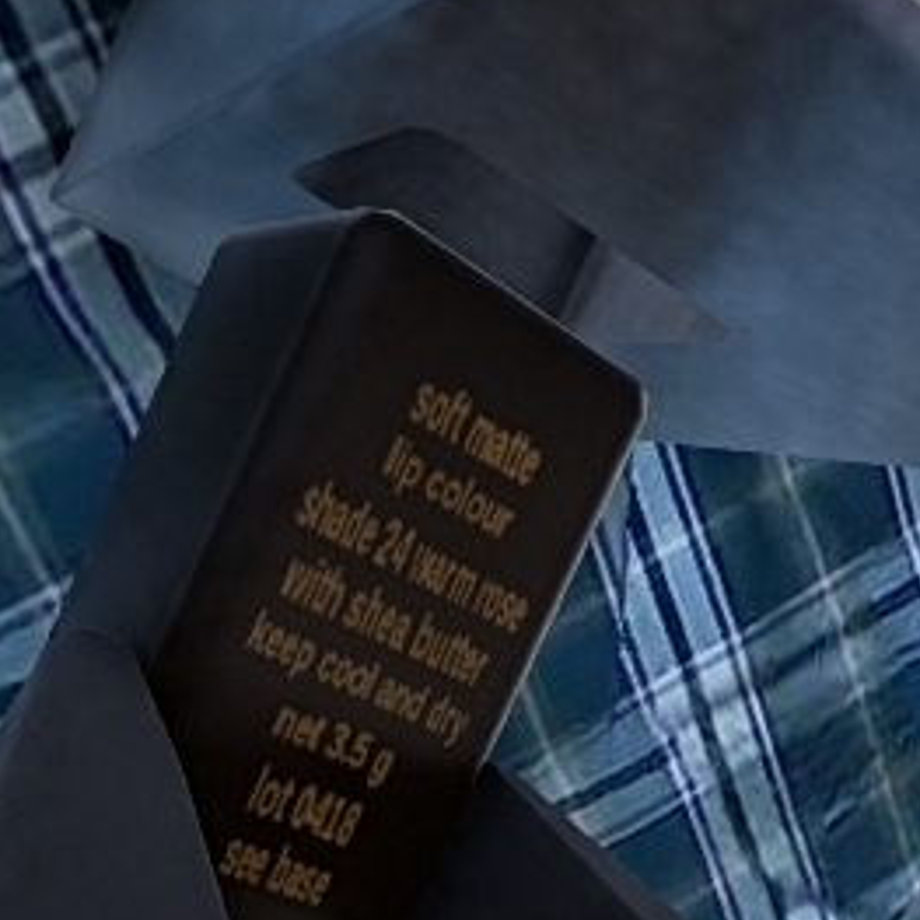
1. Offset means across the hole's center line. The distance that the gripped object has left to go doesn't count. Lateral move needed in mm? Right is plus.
2.0 mm
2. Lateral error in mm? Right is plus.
-2.0 mm
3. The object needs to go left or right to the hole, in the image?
Right
